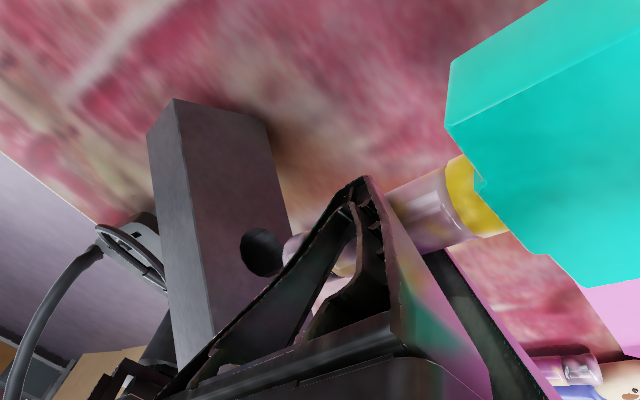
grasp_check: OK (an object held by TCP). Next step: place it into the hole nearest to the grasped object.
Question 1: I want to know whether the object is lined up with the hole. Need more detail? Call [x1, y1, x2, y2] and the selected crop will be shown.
[180, 60, 520, 400]
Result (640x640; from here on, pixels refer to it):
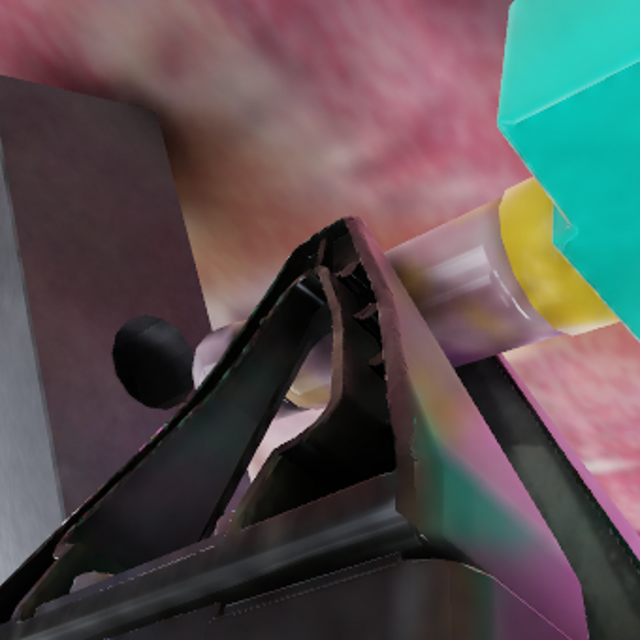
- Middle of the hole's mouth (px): [155, 361]
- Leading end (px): [230, 381]
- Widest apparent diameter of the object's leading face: 105 px
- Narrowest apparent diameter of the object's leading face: 77 px
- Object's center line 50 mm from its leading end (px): [438, 300]
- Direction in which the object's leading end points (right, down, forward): [-0.66, 0.35, 0.66]
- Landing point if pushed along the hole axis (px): [156, 417]
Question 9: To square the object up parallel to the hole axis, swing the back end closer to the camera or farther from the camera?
Farther
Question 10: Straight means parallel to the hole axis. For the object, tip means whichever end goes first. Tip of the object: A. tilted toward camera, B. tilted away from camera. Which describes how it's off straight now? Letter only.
B
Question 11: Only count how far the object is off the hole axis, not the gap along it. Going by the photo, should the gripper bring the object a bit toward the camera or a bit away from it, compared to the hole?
A bit away from the camera, 6.9 mm.
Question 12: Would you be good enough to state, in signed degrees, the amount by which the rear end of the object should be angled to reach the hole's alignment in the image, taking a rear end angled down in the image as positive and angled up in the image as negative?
-3°
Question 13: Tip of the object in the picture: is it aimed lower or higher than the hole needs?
higher
